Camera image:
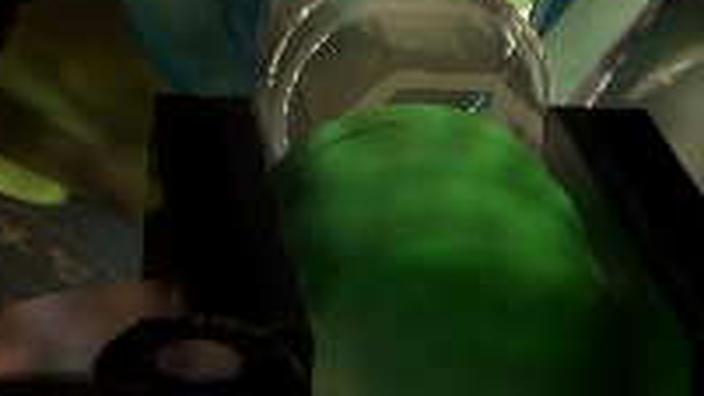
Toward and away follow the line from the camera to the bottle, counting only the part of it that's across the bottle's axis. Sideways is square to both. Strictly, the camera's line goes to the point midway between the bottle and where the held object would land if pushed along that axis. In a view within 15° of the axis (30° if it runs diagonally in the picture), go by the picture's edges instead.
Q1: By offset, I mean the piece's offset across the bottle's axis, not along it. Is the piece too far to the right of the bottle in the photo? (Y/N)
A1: N

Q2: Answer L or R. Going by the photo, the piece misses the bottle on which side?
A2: L

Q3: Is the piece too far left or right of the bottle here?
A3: left

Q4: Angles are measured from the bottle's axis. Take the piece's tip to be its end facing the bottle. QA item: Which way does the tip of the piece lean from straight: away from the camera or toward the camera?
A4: The tip leans 5° toward the camera.

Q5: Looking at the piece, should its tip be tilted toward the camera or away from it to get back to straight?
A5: away

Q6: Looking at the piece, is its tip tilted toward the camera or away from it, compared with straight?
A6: toward
